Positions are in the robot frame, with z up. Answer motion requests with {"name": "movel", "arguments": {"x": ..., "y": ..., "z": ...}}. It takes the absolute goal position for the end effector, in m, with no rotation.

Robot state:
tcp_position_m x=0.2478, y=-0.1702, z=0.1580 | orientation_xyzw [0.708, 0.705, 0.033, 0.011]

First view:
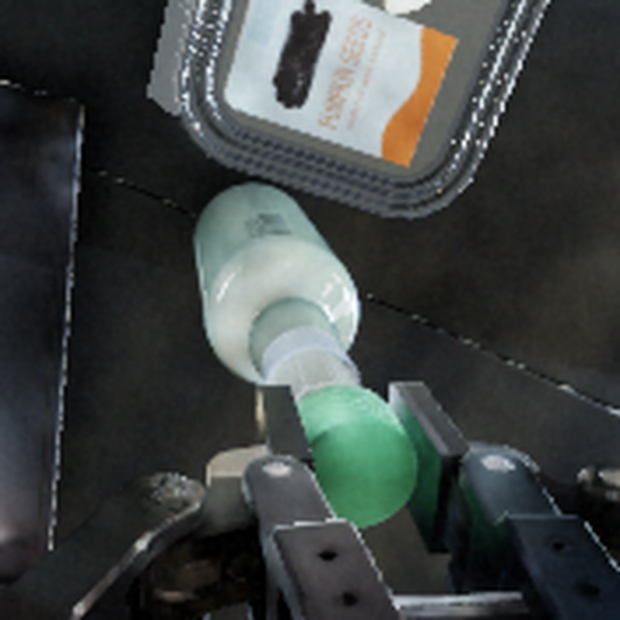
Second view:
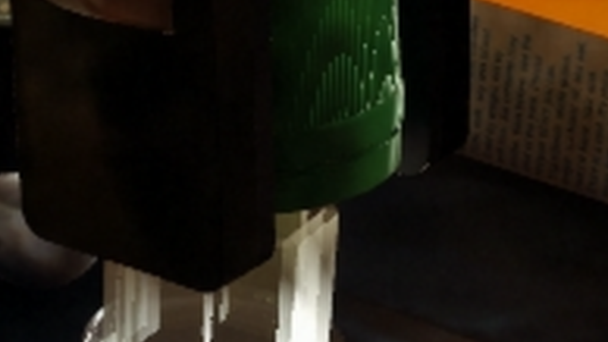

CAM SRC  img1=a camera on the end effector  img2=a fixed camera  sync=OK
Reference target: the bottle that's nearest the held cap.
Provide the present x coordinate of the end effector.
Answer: 0.2478 m
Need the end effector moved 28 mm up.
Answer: {"name": "movel", "arguments": {"x": 0.2478, "y": -0.1702, "z": 0.1860}}
